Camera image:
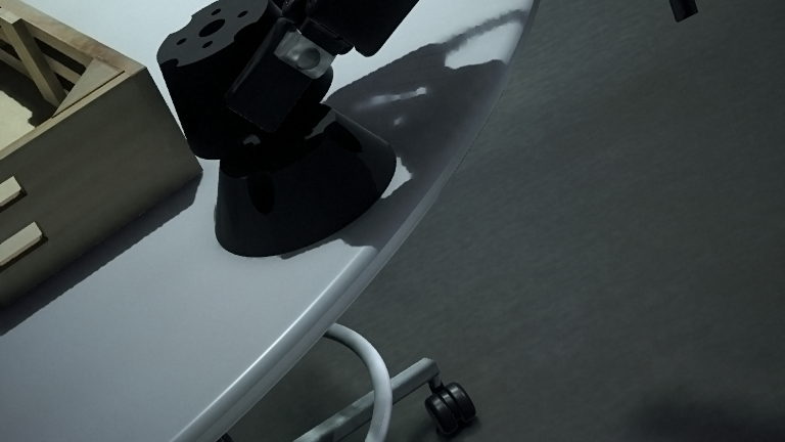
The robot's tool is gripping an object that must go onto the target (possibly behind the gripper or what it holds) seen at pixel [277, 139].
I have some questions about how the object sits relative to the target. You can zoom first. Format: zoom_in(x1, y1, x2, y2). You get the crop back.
zoom_in(150, 0, 410, 260)
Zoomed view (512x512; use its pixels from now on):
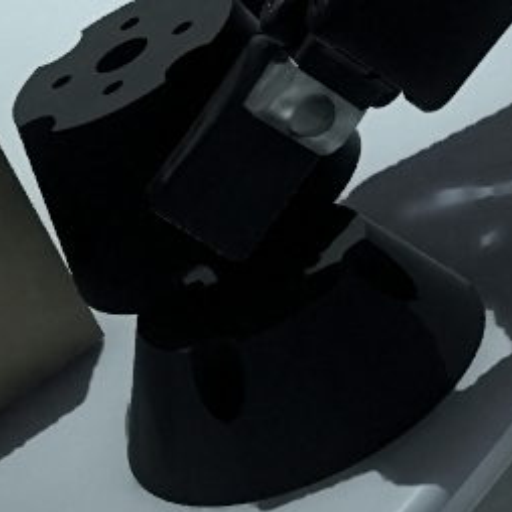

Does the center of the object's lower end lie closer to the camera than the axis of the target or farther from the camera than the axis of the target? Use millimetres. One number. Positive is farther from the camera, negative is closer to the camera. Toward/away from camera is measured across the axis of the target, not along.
26

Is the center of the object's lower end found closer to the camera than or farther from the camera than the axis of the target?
Farther

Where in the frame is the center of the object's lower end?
[218, 211]

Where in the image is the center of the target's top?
[250, 275]

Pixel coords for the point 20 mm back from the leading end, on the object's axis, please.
[167, 128]

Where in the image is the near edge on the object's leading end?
[249, 272]

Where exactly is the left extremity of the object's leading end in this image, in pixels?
[79, 293]

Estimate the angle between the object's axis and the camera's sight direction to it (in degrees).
66

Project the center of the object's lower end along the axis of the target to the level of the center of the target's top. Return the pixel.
[224, 223]

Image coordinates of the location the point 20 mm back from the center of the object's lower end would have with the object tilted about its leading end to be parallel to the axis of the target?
[174, 125]
